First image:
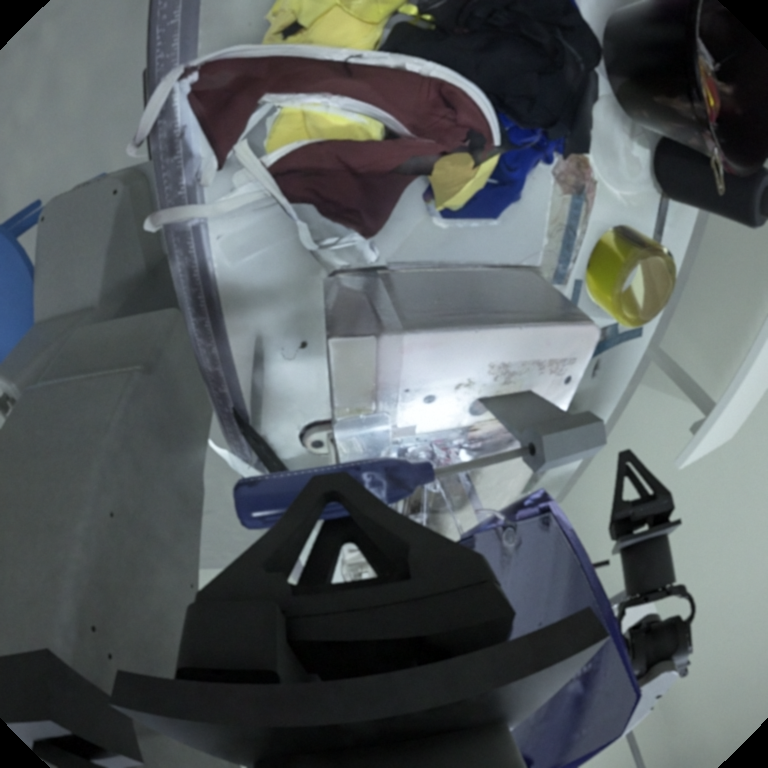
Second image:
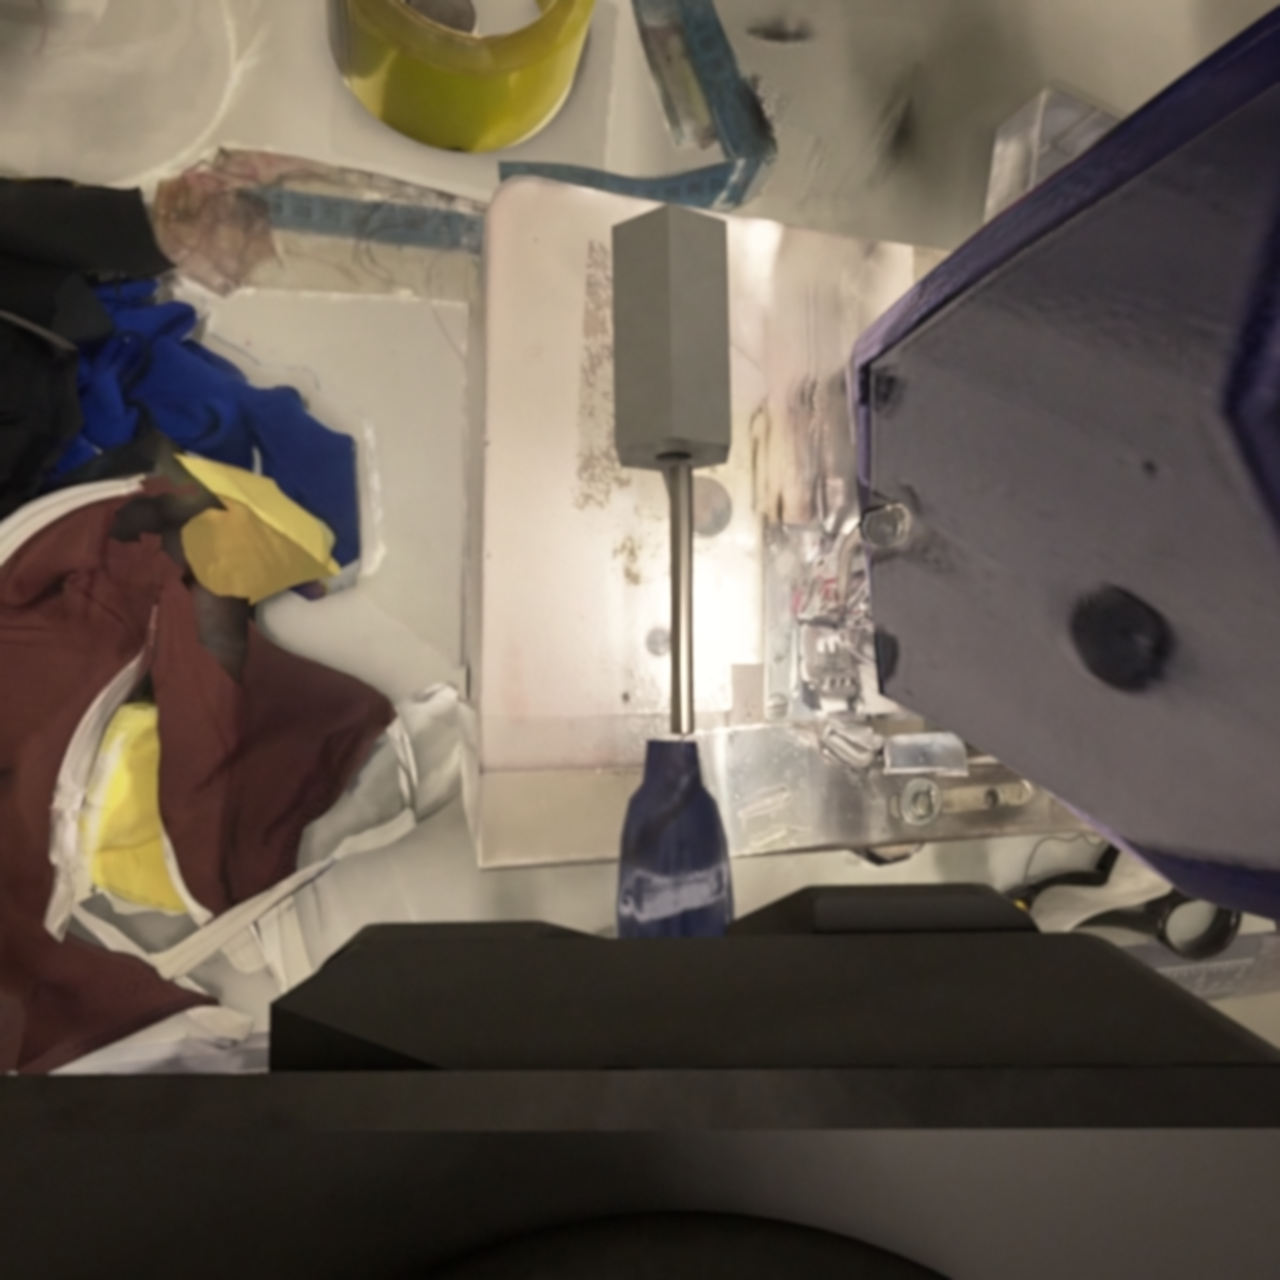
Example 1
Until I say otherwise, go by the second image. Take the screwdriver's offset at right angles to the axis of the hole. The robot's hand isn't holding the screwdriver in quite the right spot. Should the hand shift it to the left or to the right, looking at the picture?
It should shift it to the left.
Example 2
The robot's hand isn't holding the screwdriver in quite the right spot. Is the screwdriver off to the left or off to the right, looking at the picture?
It's off to the right.
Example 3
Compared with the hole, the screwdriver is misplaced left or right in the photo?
Right
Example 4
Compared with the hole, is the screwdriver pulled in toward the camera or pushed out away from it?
Pushed out
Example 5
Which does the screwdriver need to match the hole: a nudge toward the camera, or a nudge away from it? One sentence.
It needs a nudge toward the camera.
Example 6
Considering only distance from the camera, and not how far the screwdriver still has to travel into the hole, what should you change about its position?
Move it closer to the camera
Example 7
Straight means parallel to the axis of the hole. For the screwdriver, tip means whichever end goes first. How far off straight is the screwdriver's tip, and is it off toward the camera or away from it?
3°, away from the camera
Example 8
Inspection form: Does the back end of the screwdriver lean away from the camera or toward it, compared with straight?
The back end leans 3° toward the camera.
